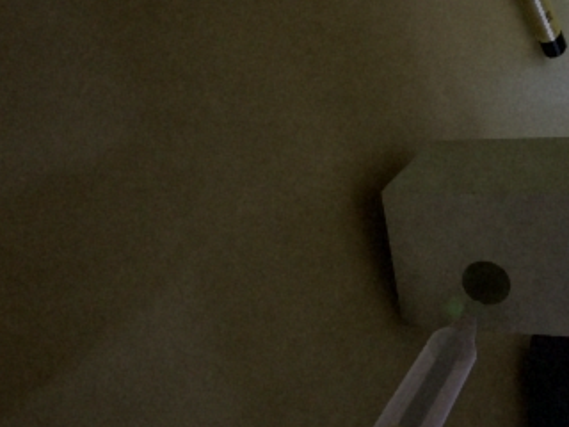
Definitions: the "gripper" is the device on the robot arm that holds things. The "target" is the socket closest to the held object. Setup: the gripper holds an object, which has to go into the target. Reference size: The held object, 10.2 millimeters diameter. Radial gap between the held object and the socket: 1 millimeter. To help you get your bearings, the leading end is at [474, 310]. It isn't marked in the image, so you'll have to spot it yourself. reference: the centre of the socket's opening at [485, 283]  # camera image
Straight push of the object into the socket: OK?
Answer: Not yet. Swing the object's tail end 3 deg right, pivoting on its leading end. Then push it straight in.
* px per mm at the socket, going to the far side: 3.5
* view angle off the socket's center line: 33 deg
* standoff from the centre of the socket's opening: 12.9 mm
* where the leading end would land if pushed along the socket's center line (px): [487, 281]
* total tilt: 3 deg
